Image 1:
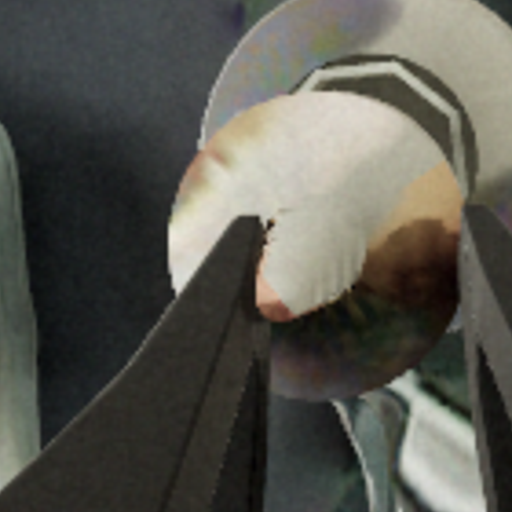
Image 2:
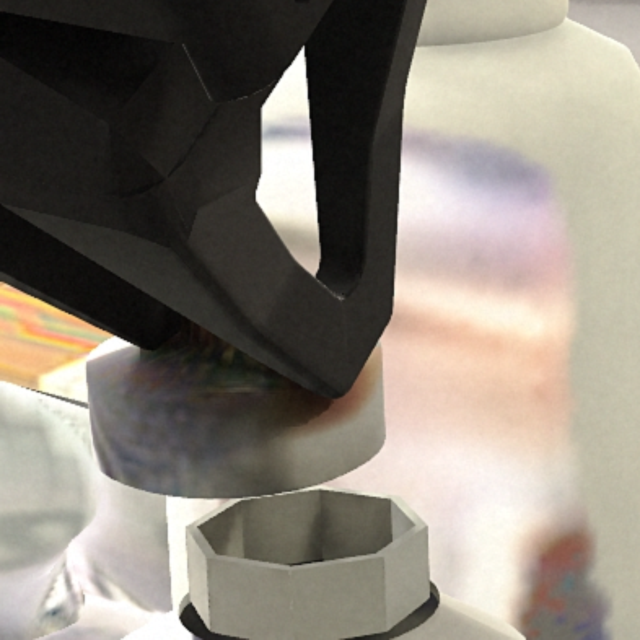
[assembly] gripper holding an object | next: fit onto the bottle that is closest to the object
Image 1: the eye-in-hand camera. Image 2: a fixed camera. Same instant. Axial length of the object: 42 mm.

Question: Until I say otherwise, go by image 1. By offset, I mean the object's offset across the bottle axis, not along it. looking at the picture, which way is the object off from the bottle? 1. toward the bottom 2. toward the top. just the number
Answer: 1

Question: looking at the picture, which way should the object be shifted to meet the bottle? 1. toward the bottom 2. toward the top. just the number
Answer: 2

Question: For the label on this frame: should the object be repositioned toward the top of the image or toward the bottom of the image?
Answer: Top

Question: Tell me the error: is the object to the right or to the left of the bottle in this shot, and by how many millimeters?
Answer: To the left, 3.9 millimeters

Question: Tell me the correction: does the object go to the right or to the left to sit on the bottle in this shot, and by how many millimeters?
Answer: To the right, 3.9 millimeters

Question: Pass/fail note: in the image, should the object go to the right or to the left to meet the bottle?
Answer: To the right

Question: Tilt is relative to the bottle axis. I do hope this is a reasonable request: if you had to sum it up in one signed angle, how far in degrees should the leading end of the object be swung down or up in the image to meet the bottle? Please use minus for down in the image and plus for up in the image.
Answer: -1.7°

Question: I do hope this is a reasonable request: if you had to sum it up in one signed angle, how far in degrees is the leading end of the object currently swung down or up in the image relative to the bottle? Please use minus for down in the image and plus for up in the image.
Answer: +1.7°

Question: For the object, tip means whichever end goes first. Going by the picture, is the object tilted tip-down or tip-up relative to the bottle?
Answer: tip-up
